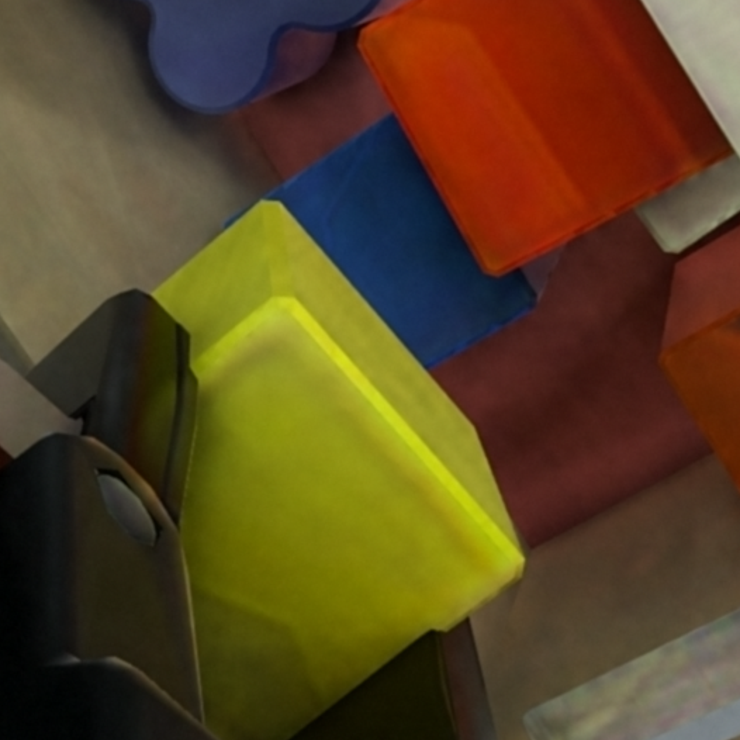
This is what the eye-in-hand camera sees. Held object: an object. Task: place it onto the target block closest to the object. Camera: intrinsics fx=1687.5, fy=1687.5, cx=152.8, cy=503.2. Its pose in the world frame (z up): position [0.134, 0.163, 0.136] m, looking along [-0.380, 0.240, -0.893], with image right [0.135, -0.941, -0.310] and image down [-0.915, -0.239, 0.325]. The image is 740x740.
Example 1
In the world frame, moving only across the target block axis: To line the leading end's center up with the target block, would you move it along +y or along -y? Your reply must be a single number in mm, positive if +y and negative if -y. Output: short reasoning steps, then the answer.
Move right ≈ -0.1 mm, along [0.14, -0.99, 0.00]
Move toward the bottom of the picture ≈ -2.0 mm, along [-0.99, -0.14, 0.00]
y: -0.1 × -0.99 + -2.0 × -0.14 = 0.4 mm
So: 0.4
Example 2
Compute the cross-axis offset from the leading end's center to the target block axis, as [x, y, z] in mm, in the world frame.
[2.0, 0.4, 0.0]
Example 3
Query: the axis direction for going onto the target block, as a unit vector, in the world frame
[0.00, 0.00, -1.00]
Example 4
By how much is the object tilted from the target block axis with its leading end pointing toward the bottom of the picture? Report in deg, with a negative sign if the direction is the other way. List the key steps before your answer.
Leading end at [251, 417]
20 mm back along its center line: [256, 510]
If it were straight, that would be at [187, 485]
The difference has a component of 21.6 px toward the bottom of the picture
At about 11.56 px/mm, that's 21.6 / 11.56 = 1.9 mm
Its tail end leans asin(1.9 / 20) = 5° that way, so its leading end points toward the top of the picture
So: -5
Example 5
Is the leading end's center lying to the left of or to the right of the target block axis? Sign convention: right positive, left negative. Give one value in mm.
0.1
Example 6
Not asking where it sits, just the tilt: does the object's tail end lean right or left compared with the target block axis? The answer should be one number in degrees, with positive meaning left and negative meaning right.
-16
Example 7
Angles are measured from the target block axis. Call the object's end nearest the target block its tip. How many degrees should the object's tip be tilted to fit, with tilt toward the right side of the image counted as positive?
16°
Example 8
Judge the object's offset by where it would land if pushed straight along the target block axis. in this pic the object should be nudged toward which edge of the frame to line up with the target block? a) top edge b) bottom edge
a
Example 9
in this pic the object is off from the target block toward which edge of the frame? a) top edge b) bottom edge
b
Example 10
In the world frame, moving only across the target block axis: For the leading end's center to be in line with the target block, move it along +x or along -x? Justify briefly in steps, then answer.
Move right ≈ -0.1 mm, along [0.14, -0.99, 0.00]
Move toward the bottom of the picture ≈ -2.0 mm, along [-0.99, -0.14, 0.00]
x: -0.1 × 0.14 + -2.0 × -0.99 = 2.0 mm
So: +x
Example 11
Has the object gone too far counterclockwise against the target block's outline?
Yes
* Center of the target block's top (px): [375, 265]
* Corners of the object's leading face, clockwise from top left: [19, 400], [270, 189], [482, 433], [233, 619]
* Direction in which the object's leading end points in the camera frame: [0.03, -0.43, 0.90]
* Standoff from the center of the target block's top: 59.7 mm
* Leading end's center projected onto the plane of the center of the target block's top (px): [375, 282]
